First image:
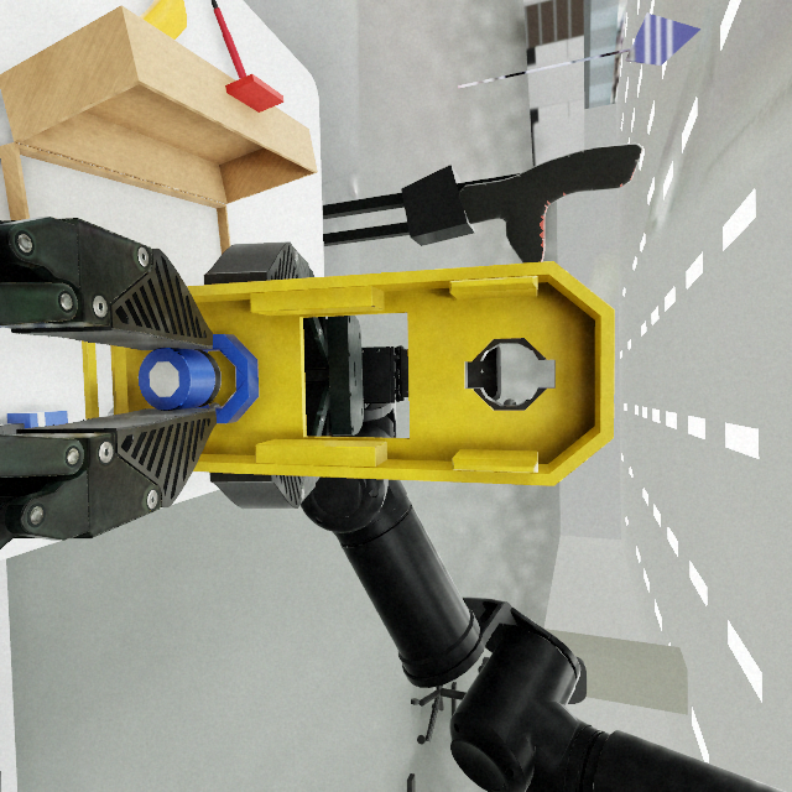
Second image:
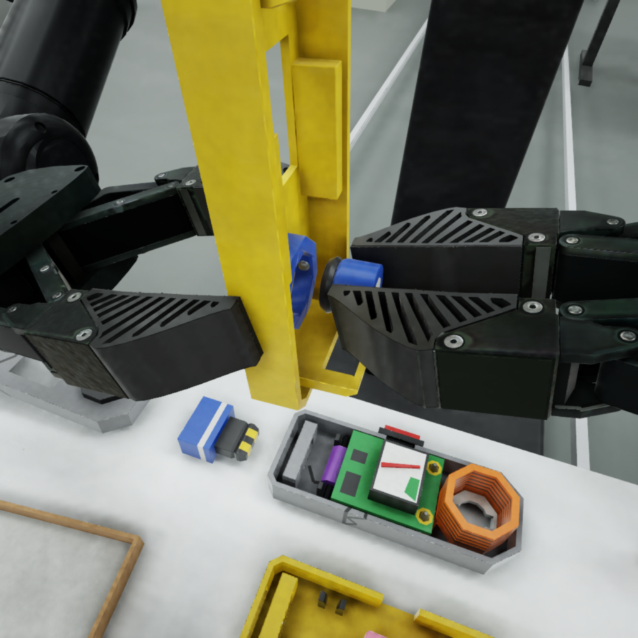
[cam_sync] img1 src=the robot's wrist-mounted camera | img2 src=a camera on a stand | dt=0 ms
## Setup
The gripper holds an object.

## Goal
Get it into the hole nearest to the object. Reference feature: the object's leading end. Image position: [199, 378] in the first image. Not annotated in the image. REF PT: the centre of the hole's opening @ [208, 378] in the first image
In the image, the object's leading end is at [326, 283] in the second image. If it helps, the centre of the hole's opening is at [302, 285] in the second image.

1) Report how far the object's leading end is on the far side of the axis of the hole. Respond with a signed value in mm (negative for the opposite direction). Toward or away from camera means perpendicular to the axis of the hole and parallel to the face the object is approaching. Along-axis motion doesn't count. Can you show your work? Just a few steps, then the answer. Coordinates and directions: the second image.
The second image: leading end at [326, 283], hole at [302, 285]
The first image: leading end at [199, 378], hole at [208, 378]
Let g be the gap along the axis, d the offset away from the second image's camera, and s the offset downward in the second image
s ≈ -2.1 mm
In the second image it looks 9.1 mm out along the axis: 0.96 g + 0.29 d = 9.1
In the first image it looks -0.4 mm across the axis (down is positive): 0.72 d - 0.7 s = -0.4
Solving: g = 10.3 mm, d = -2.6 mm
Final answer: -2.6
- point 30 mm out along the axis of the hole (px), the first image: [156, 381]
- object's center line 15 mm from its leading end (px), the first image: [172, 379]
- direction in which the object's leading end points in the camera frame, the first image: [0.27, -0.05, 0.96]
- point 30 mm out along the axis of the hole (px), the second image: [377, 298]
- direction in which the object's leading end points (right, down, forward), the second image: [-0.95, -0.21, 0.24]
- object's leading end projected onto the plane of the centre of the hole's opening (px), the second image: [301, 279]
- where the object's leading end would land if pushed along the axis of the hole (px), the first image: [215, 377]
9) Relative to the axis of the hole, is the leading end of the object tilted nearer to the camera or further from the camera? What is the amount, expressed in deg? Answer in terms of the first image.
nearer, 1°
